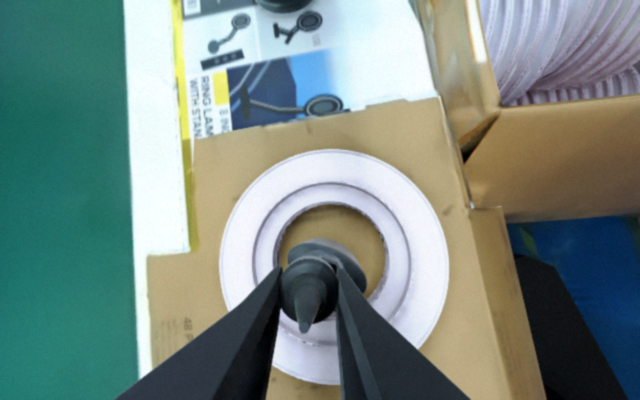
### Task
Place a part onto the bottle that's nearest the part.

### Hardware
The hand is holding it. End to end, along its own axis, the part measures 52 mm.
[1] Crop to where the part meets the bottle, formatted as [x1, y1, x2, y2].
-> [230, 220, 370, 360]
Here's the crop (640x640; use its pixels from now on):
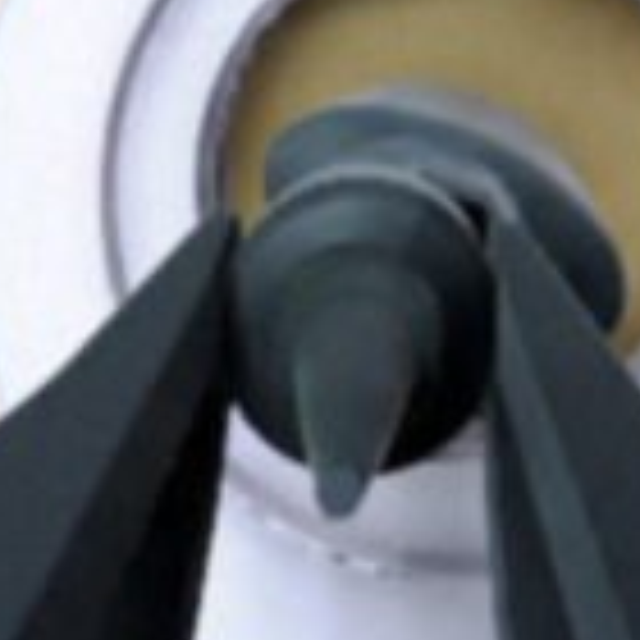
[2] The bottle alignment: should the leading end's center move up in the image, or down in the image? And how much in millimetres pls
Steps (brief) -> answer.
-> Leading end at x=363, y=291, bottle at x=429, y=271
Gap along the axis ≈ 3.4 mm
Pushed straight on, it lands at x=367, y=283
Its miss has a component of 13.3 px down in the image
Scale that way ≈ 9.67 px/mm
Offset = 13.3 / 9.67 = 1.4 mm
So: 1.4 mm up
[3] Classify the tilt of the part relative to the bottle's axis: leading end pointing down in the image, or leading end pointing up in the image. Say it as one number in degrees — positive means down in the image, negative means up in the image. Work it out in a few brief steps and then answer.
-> Leading end at x=363, y=291
50 mm back along its center line: x=341, y=479
If it were straight, that would be at x=252, y=506
The difference has a component of 27.9 px up in the image
At about 18.77 px/mm, that's 27.9 / 18.77 = 1.5 mm
Its tail end leans asin(1.5 / 50) = 2° that way, so its leading end points down in the image
So: 2
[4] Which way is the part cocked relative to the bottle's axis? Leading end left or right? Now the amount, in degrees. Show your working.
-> Leading end at x=363, y=291
50 mm back along its center line: x=341, y=479
If it were straight, that would be at x=252, y=506
The difference has a component of 88.1 px right
At about 17.5 px/mm, that's 88.1 / 17.5 = 5.0 mm
Its tail end leans asin(5.0 / 50) = 6° that way, so its leading end points left
So: 6° left
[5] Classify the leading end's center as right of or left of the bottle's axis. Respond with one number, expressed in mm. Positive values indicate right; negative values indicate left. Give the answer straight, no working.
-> -6.7
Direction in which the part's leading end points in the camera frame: [-0.02, 0.15, 0.99]
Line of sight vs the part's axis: 12°
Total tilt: 6°
